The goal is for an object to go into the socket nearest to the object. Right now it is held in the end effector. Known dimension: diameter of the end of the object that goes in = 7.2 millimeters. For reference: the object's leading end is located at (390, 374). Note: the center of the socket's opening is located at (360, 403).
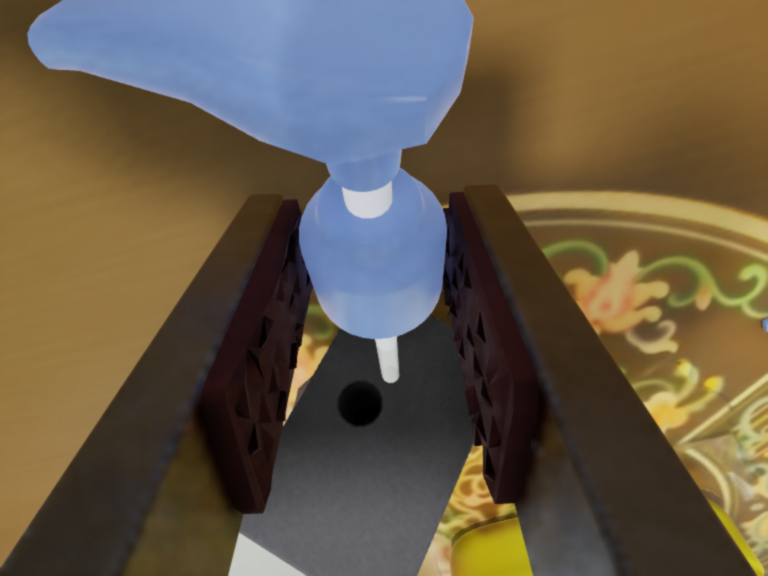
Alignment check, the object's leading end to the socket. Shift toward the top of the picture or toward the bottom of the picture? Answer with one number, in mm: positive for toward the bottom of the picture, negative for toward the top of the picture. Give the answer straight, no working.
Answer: 7

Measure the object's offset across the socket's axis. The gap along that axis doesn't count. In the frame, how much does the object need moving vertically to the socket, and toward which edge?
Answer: 7 mm, toward the bottom edge

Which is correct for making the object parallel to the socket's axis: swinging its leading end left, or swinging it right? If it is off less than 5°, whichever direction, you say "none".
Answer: none

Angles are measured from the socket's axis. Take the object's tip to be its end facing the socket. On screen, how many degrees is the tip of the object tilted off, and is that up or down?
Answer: 1.9°, down

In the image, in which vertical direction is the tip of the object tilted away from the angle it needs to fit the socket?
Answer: Down
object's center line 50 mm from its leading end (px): (381, 298)
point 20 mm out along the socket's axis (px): (352, 388)
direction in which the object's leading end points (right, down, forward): [0.05, 0.43, 0.90]
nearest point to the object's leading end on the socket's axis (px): (358, 400)
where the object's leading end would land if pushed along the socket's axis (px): (391, 377)
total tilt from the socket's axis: 1.9°
